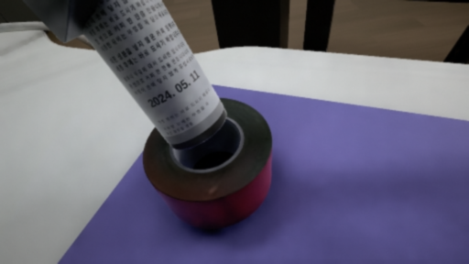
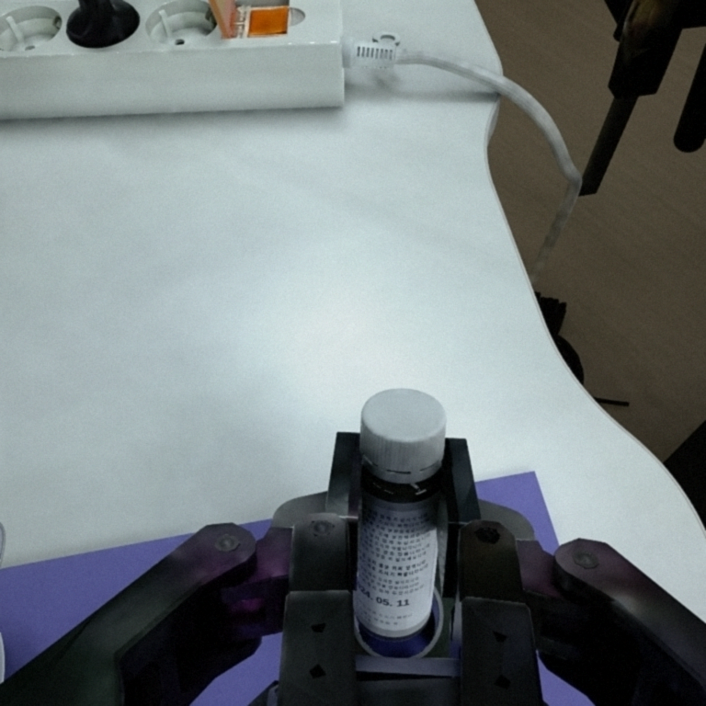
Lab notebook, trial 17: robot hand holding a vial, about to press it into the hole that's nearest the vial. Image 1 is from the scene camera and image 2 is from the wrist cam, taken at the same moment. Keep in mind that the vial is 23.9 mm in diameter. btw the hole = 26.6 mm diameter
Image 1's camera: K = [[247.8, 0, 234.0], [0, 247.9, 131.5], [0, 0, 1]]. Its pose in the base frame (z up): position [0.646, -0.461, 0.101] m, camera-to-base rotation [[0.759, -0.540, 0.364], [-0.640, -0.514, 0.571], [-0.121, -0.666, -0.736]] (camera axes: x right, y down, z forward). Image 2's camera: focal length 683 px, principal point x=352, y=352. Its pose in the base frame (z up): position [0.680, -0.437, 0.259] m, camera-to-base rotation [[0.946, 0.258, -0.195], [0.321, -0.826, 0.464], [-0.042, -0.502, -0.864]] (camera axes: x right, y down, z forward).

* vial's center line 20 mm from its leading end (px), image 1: x=168, y=83
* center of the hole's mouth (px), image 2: x=396, y=612
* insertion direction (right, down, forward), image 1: [0.12, 0.67, 0.74]
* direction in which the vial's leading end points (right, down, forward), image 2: [-0.01, 0.83, 0.56]
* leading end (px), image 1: x=200, y=130
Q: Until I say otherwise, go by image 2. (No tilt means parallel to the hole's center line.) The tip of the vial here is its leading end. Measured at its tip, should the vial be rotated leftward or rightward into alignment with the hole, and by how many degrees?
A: Rightward, 3°
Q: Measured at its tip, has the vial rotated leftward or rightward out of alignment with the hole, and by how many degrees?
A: Leftward, 3°
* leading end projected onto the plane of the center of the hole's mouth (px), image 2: x=391, y=614
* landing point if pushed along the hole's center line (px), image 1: x=204, y=143
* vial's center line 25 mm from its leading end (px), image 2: x=395, y=556
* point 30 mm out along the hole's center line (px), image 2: x=398, y=594
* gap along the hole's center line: 7.9 mm
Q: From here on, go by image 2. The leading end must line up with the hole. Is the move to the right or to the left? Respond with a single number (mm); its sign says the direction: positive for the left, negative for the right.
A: -1.6
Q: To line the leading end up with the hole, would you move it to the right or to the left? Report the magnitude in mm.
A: right, 1.6 mm
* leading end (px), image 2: x=391, y=609
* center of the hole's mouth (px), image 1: x=206, y=140
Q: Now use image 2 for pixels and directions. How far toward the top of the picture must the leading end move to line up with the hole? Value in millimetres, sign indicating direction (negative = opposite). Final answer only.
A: +0.4
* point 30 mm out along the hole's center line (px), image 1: x=186, y=77
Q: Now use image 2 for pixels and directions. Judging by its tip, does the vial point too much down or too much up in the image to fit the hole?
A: down
